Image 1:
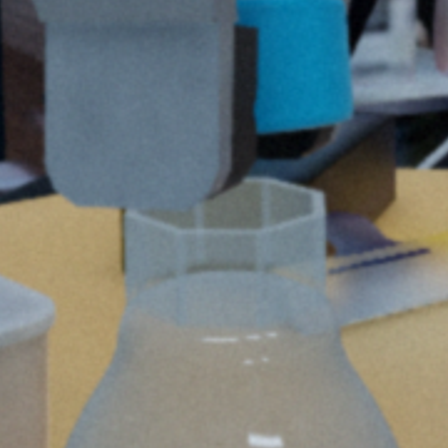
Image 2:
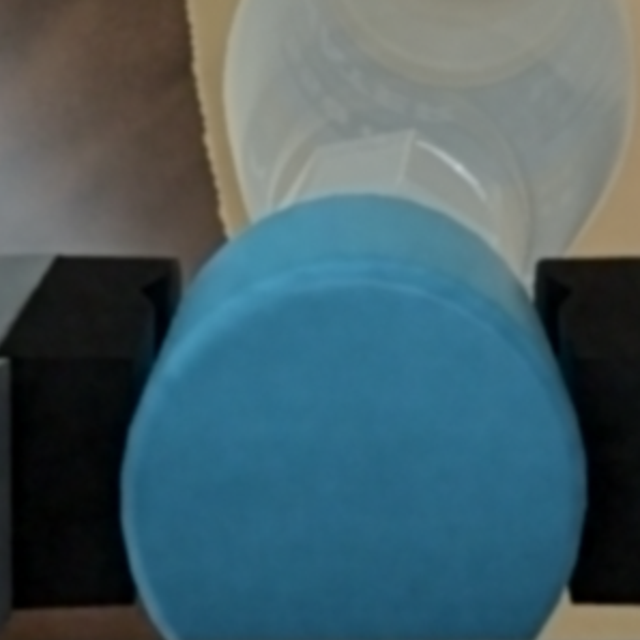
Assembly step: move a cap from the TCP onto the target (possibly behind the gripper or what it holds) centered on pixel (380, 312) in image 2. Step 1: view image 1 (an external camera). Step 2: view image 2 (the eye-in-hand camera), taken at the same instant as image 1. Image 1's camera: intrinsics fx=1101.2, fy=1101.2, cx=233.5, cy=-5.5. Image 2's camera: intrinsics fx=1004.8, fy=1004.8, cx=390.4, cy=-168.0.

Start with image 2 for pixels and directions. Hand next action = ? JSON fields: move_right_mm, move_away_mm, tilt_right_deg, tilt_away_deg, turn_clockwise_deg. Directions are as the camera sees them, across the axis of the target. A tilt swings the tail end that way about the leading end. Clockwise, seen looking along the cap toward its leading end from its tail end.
{"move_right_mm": 0.7, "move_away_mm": -0.5, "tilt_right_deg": -6, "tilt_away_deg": 7, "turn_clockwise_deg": 0}
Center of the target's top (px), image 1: [226, 203]
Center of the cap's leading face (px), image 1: [226, 129]
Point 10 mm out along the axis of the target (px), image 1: [225, 122]
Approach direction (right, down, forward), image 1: [0.02, 1.00, 0.09]
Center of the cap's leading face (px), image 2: [356, 381]
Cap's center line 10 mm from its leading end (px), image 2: [355, 456]
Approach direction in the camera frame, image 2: [0.11, -0.08, 0.99]
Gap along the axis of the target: 9.3 mm
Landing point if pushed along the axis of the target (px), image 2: [371, 316]
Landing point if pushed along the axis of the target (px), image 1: [227, 205]
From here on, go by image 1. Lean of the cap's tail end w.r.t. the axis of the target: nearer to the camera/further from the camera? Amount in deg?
9° further
